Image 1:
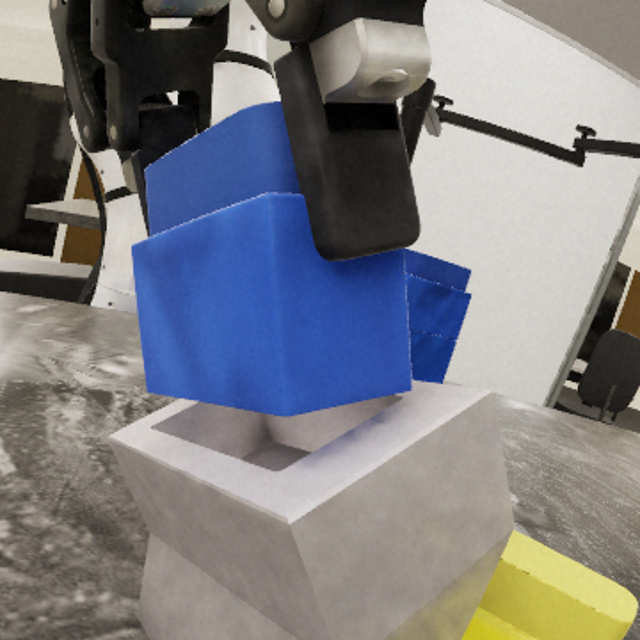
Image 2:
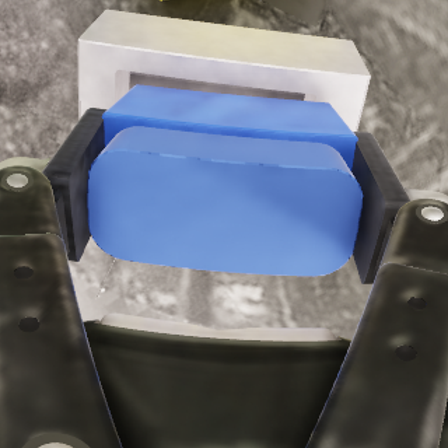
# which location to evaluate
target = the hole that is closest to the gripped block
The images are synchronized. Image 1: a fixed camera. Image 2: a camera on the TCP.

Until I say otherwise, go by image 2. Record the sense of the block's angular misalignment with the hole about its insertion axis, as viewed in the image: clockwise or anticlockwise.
anticlockwise

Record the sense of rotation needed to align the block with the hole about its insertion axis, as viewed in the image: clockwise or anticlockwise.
clockwise
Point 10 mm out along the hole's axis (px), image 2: (208, 144)

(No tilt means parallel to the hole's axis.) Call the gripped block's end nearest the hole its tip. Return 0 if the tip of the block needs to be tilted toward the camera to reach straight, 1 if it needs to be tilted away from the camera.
0

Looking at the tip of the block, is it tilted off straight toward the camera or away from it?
Away
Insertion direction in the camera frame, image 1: [0.29, 0.86, 0.42]
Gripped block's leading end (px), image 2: (228, 141)

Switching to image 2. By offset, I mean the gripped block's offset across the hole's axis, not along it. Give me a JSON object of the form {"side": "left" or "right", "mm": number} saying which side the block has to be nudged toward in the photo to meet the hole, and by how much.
{"side": "left", "mm": 6.2}

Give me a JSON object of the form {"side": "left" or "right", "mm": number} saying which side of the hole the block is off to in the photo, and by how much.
{"side": "right", "mm": 6.2}
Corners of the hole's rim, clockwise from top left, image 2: (115, 69), (317, 94), (299, 177), (115, 155)
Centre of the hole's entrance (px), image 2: (210, 128)
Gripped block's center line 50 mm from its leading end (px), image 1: (243, 167)
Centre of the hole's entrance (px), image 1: (259, 413)
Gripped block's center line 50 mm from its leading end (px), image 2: (224, 208)
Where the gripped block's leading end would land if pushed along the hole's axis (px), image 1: (272, 416)
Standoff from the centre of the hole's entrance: 6.7 mm
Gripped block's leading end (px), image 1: (263, 390)
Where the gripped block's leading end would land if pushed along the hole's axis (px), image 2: (229, 131)

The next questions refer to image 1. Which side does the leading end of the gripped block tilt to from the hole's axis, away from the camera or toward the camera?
Toward
